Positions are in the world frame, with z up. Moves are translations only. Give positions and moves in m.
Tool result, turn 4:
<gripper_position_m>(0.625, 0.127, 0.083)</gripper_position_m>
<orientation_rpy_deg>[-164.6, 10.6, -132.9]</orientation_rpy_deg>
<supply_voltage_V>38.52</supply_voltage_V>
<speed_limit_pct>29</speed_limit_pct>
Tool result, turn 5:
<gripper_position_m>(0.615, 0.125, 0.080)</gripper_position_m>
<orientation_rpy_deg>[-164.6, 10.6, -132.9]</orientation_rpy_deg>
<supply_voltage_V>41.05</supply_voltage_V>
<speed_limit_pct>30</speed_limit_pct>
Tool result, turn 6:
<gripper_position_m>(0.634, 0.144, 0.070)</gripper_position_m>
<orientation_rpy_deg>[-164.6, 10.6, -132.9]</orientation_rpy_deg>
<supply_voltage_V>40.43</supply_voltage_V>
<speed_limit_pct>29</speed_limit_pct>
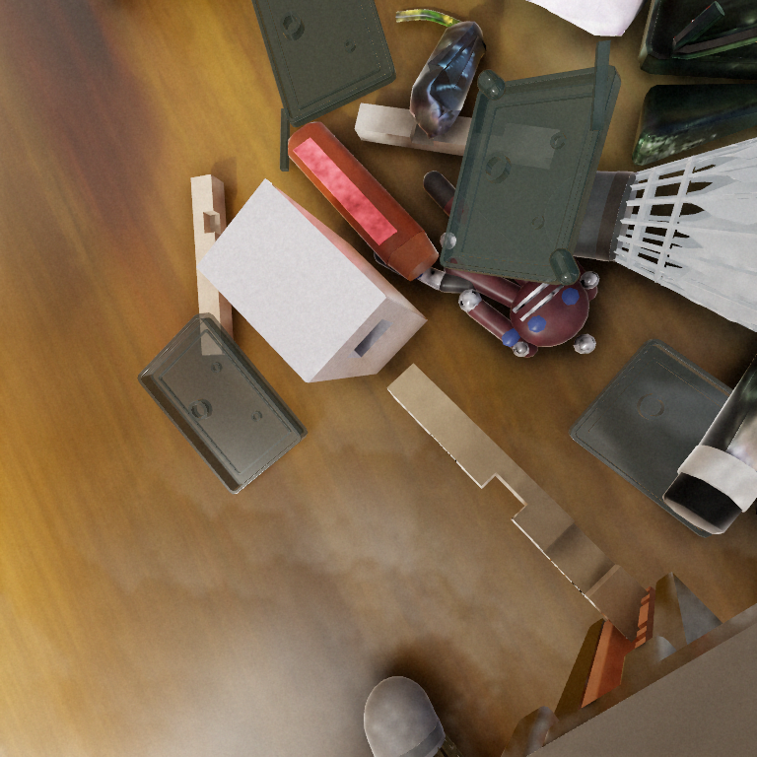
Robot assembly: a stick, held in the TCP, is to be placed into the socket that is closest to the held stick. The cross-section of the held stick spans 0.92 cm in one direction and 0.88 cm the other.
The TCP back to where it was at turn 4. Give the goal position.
(0.625, 0.127, 0.083)
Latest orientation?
[-164.6, 10.6, -132.9]
